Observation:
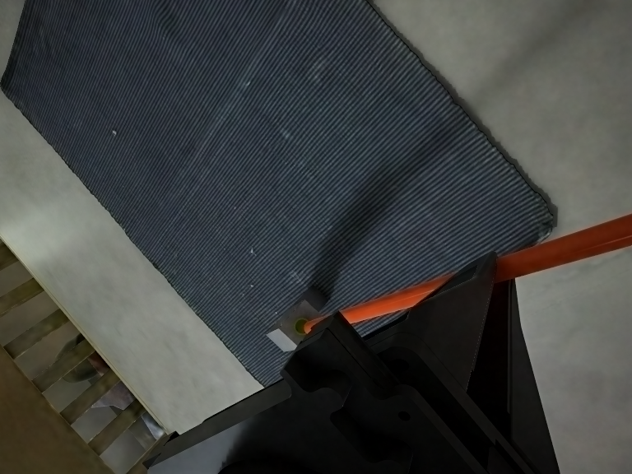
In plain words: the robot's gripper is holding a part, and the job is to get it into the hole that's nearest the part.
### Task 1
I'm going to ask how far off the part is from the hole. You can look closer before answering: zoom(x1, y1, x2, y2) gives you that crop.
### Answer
zoom(270, 270, 370, 370)
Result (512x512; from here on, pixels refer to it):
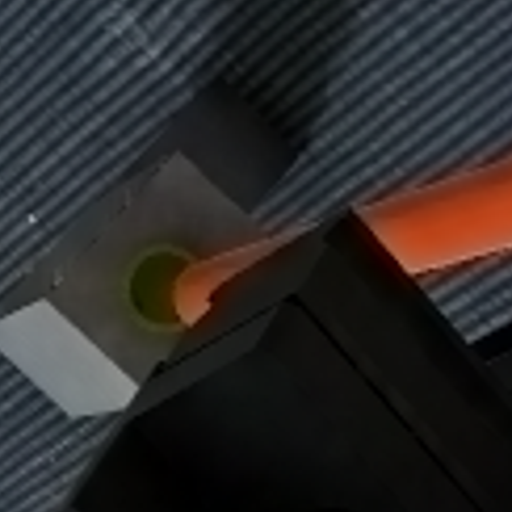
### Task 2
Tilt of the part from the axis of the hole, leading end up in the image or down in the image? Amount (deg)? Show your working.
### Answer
Leading end at (202, 296)
50 mm back along its center line: (404, 235)
If it were straight, that would be at (303, 260)
The difference has a component of 29.4 px up in the image
At about 9.43 px/mm, that's 29.4 / 9.43 = 3.1 mm
Its rear end leans asin(3.1 / 50) = 4° that way, so its leading end points down in the image
Final answer: 4° down
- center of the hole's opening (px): (165, 288)
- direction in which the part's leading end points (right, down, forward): [-0.45, 0.29, 0.84]
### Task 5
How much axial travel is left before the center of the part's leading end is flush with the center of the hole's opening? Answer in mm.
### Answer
Unclear from nearly end-on: about 0 to 10 mm. A look from the side would settle it.
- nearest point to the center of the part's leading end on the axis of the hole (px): (170, 286)
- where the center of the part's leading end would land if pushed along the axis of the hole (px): (196, 299)
